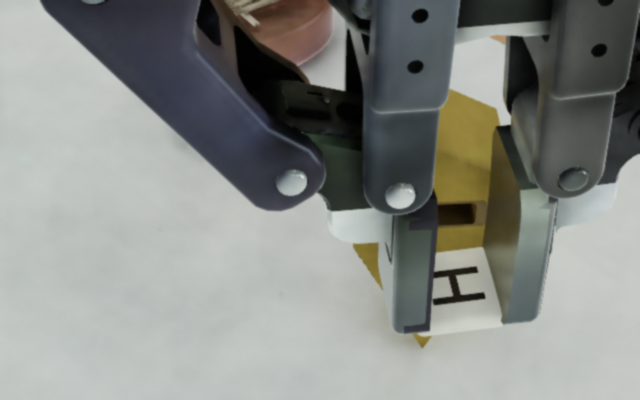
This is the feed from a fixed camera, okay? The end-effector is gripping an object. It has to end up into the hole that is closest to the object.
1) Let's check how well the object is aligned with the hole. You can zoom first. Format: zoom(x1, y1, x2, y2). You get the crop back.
zoom(330, 150, 560, 380)
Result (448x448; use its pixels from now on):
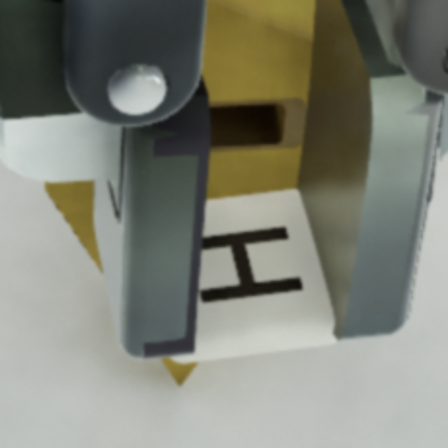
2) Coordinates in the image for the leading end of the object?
(223, 207)
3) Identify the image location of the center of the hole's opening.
(196, 127)
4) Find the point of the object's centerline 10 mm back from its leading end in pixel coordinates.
(241, 277)
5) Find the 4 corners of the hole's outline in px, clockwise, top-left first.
(109, 111), (286, 103), (282, 144), (108, 151)
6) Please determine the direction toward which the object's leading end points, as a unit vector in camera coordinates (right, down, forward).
[-0.11, -0.73, 0.67]
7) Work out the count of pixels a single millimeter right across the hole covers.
8.4
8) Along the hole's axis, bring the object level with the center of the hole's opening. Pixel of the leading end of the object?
(206, 106)
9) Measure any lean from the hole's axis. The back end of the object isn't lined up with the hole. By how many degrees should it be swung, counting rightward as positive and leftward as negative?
-4.1°
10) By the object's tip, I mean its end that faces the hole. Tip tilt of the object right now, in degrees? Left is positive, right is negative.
+4.1°
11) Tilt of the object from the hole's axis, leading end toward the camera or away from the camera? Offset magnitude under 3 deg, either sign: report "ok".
Toward
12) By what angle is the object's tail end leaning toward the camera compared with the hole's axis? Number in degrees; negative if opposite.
-3.9
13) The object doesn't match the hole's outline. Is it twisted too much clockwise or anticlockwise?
anticlockwise
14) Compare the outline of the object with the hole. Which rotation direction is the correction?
Clockwise
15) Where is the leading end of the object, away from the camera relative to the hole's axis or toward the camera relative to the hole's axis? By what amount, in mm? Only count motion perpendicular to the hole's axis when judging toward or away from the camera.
3.3 mm toward
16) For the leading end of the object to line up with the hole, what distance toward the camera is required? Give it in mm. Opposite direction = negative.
-3.3
